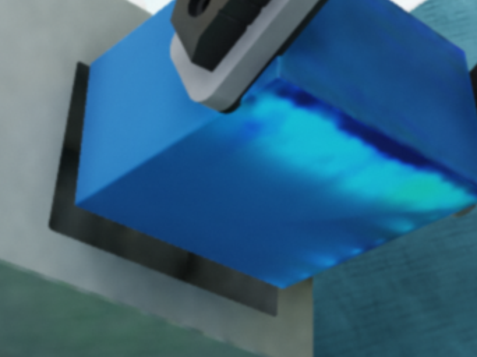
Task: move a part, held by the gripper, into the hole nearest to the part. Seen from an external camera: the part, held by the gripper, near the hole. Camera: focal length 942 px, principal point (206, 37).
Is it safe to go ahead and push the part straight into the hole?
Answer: Not yet. Swing the part's back end 3.2° down in the image and 2.5° towards the camera, pivoting on its leading end. Move the part 0.20 cm down in the image and 0.18 cm towards the camera. Then guide it straight in.
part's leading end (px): (188, 178)
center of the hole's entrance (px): (179, 191)
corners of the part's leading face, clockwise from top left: (89, 62), (278, 157), (284, 290), (72, 206)
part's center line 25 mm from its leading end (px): (260, 137)
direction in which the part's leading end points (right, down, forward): [-0.66, 0.46, 0.59]
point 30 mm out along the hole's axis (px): (266, 151)
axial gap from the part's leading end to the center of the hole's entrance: 0.28 cm
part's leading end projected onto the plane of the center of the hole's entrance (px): (181, 182)
